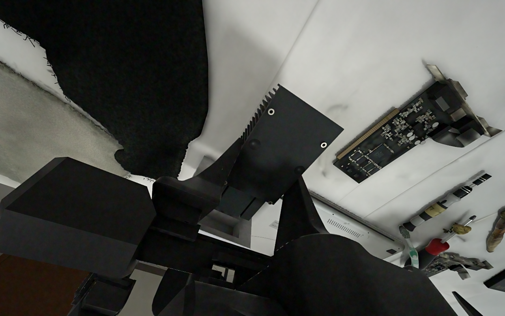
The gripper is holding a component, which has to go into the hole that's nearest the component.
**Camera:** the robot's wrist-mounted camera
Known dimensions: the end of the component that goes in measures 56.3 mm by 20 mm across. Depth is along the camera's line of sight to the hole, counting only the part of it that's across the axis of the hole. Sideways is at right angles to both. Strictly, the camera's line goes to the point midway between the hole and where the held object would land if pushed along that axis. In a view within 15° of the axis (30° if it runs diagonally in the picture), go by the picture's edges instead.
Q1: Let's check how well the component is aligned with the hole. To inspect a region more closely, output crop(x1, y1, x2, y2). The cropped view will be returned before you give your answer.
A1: crop(160, 66, 410, 316)
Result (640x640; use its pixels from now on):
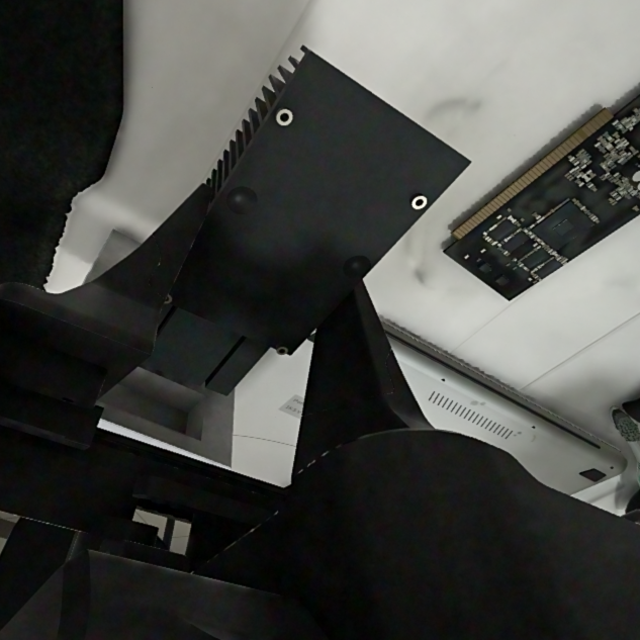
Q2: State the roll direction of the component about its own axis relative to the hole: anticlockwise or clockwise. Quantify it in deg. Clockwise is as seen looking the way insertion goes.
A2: Anticlockwise, 1 degree
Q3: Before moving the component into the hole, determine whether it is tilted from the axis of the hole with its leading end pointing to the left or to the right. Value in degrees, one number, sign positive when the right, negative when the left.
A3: 3
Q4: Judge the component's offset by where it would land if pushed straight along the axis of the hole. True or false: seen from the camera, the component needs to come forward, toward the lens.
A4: True
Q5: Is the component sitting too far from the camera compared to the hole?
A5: Yes
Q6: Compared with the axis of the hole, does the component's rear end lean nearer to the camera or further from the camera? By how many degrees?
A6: Further, 2 degrees
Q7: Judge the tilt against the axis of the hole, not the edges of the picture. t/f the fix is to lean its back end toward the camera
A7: true
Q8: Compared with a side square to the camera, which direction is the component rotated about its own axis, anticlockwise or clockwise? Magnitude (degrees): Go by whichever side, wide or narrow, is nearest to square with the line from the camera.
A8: Anticlockwise, 21 degrees
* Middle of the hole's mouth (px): (146, 393)
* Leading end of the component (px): (174, 357)
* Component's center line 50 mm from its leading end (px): (229, 283)
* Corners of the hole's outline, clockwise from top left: (92, 347), (206, 395), (201, 441), (73, 391)
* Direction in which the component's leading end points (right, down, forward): [-0.51, 0.74, 0.44]
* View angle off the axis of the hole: 38 degrees
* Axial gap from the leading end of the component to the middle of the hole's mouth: 10.9 mm
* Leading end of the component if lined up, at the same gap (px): (157, 380)
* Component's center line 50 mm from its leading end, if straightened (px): (233, 290)
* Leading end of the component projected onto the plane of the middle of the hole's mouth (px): (163, 370)
